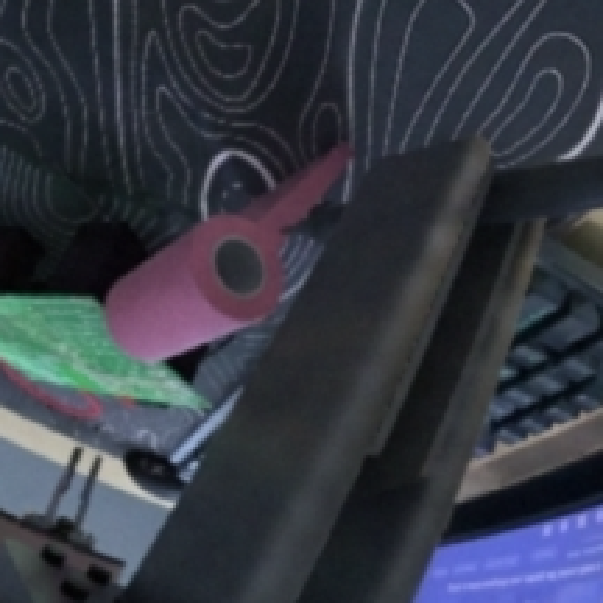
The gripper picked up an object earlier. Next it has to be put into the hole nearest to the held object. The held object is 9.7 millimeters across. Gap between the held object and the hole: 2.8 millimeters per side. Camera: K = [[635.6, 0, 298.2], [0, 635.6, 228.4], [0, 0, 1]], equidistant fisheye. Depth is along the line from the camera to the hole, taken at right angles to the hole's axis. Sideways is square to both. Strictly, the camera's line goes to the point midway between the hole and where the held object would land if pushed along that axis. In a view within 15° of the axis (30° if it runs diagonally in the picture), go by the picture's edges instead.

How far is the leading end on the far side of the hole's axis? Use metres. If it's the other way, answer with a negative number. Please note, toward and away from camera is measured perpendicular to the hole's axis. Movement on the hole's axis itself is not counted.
-0.0011
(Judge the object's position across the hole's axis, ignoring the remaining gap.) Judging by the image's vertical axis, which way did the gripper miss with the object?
Up
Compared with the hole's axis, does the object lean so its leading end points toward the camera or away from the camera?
away
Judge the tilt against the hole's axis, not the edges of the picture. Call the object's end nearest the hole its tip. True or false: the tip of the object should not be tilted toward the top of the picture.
True
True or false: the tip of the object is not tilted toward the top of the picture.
False
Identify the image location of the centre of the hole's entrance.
(239, 266)
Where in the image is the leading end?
(278, 231)
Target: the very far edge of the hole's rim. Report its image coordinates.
(258, 255)
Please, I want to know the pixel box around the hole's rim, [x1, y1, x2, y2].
[214, 239, 263, 294]
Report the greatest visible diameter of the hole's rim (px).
58
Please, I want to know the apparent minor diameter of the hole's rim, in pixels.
45
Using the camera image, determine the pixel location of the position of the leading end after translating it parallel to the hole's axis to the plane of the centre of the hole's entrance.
(231, 258)
